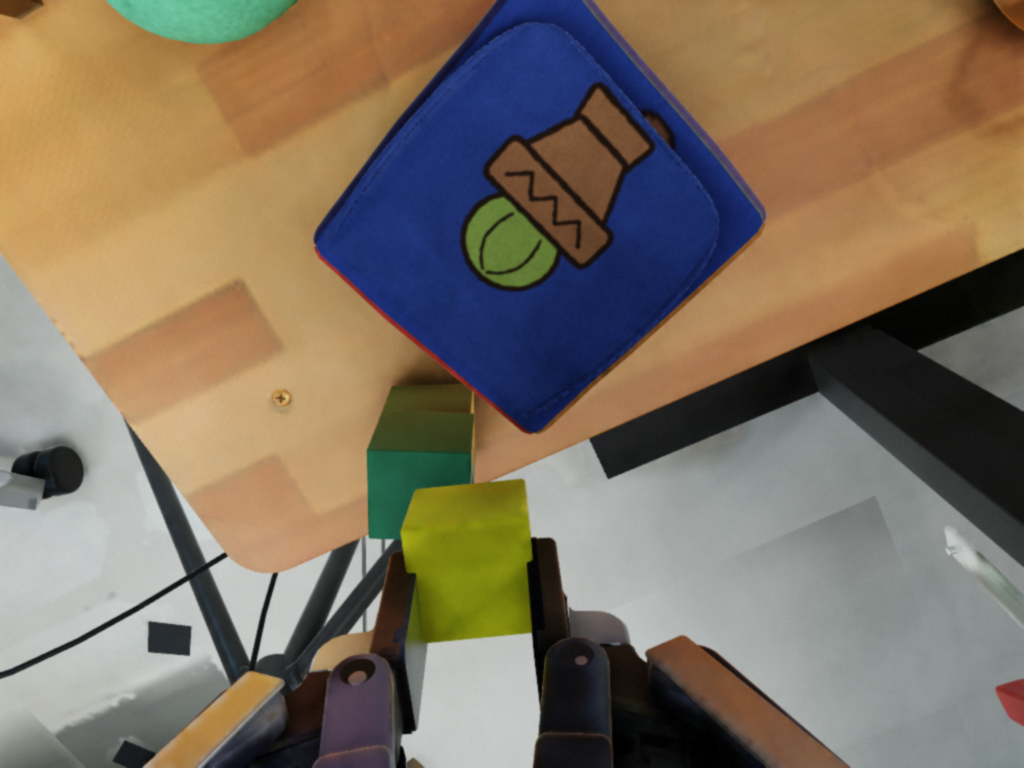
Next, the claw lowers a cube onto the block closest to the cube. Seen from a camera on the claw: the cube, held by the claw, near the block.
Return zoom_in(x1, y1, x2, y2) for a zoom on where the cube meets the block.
zoom_in(220, 330, 620, 730)
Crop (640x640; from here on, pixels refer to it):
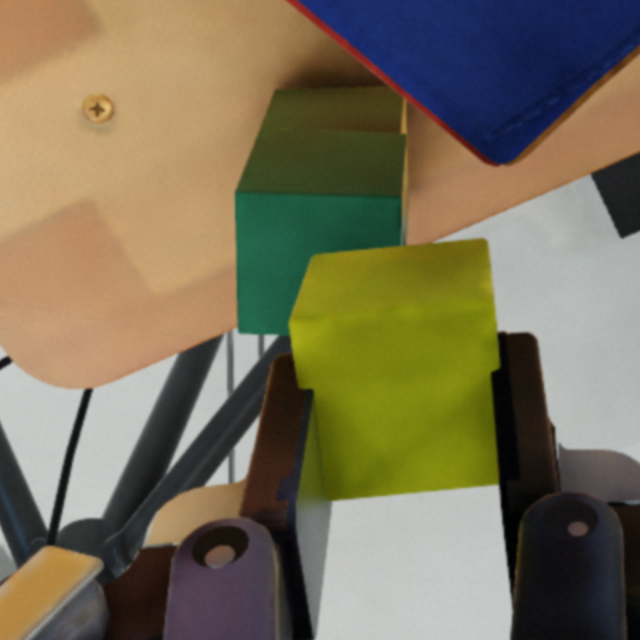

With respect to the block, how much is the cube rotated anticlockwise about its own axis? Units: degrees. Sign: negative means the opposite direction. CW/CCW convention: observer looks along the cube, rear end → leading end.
8

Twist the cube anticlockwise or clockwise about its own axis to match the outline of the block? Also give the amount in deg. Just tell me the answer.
8° clockwise

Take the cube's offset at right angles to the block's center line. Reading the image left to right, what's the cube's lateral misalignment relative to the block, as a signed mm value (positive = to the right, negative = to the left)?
+16.9 mm

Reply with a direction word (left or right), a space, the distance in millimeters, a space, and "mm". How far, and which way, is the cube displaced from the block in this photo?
right 16.9 mm

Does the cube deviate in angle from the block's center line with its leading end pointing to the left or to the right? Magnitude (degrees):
1° right

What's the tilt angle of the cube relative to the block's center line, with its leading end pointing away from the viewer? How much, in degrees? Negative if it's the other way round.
9

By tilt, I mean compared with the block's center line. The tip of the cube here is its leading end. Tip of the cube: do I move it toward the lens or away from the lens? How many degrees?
Toward the lens, 9°

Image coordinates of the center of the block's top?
[317, 268]

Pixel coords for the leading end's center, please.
[409, 327]

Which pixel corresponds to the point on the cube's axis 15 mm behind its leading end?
[406, 367]

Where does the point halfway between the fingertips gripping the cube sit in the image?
[410, 400]

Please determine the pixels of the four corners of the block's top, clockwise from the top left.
[233, 190], [403, 197], [397, 341], [236, 335]

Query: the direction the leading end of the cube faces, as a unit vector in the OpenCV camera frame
[-0.02, -0.21, 0.98]

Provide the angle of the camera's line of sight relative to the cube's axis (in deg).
24

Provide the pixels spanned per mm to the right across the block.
5.6

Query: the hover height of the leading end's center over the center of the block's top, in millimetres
17.2

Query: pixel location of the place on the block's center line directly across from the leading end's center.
[307, 320]

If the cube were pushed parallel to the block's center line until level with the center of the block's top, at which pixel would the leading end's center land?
[412, 274]
